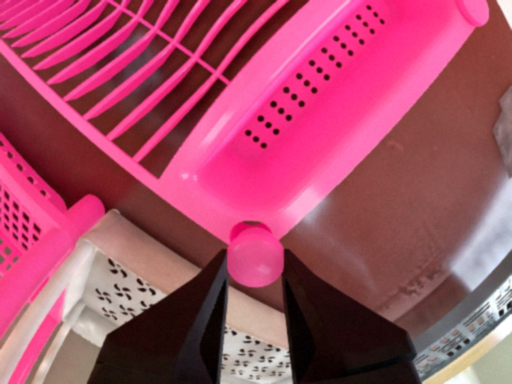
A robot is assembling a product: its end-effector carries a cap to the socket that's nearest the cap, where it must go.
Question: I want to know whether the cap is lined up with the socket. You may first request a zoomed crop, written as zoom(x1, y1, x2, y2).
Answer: zoom(230, 210, 330, 310)
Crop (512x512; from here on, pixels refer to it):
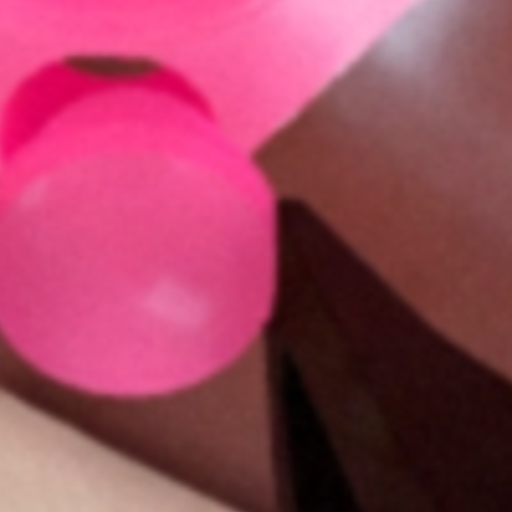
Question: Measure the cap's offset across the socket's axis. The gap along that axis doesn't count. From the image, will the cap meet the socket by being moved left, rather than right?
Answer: Yes
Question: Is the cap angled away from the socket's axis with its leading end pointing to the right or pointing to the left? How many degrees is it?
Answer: 0°
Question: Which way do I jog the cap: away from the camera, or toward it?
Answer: toward
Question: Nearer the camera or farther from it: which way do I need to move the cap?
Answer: Nearer the camera.
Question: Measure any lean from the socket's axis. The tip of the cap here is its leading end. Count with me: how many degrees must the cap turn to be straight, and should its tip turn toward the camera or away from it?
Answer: 10 degrees, toward the camera.
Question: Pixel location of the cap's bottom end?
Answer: [129, 182]
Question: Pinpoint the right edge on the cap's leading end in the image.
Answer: [232, 184]
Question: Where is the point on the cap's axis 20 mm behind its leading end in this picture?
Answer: [130, 281]
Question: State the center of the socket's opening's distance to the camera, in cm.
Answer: 13.1 cm
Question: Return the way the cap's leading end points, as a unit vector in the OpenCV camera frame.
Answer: [-0.01, -0.25, 0.97]
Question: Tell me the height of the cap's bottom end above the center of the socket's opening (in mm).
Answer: 3 mm
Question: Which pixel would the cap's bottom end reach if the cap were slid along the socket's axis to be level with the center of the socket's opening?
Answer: [129, 164]
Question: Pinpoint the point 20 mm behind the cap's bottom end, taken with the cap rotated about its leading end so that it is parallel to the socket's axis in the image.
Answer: [127, 310]
